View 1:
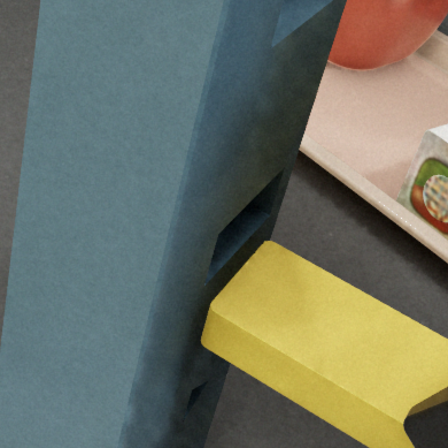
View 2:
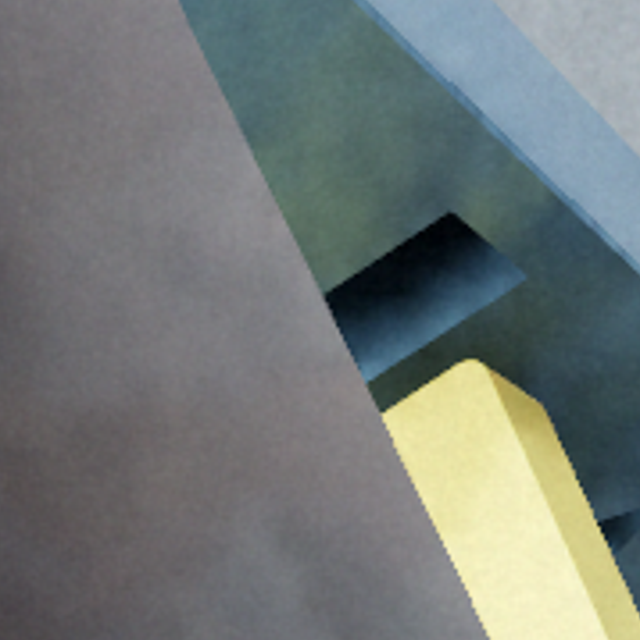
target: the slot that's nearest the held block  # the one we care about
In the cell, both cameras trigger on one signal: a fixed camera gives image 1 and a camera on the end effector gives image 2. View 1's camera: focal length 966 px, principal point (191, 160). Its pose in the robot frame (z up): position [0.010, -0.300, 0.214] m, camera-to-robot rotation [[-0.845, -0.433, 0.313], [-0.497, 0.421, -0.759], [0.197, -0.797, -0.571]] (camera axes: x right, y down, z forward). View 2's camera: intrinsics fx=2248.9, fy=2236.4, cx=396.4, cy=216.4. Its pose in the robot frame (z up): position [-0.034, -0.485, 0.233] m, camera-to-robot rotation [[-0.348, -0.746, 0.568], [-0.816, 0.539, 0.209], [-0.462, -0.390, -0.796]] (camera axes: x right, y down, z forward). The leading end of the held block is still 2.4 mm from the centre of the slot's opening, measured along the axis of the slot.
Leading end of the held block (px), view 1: (232, 287)
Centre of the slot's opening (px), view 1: (246, 224)
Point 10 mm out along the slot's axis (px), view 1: (291, 248)
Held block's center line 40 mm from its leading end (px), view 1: (418, 395)
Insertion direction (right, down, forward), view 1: [-0.85, -0.43, 0.31]
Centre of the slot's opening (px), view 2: (335, 346)
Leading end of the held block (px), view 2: (377, 453)
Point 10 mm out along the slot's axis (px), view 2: (382, 455)
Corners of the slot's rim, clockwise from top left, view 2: (137, 417), (451, 210), (529, 277), (231, 469)
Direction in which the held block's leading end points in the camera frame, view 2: [-0.34, -0.76, 0.55]
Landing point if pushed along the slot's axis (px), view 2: (367, 428)
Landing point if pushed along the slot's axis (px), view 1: (221, 282)
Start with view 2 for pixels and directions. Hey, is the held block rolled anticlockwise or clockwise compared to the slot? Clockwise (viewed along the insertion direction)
Anticlockwise
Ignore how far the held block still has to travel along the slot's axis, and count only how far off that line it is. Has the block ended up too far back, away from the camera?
Yes
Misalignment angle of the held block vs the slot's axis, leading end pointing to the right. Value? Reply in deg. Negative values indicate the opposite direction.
1
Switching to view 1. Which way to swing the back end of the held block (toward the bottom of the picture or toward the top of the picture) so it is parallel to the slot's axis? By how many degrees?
Up, 1°
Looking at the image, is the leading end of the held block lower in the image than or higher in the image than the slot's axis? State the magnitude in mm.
Lower, 12.0 mm
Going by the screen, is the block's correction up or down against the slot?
The correction is up on the screen.
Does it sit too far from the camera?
Yes.
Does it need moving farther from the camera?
No.
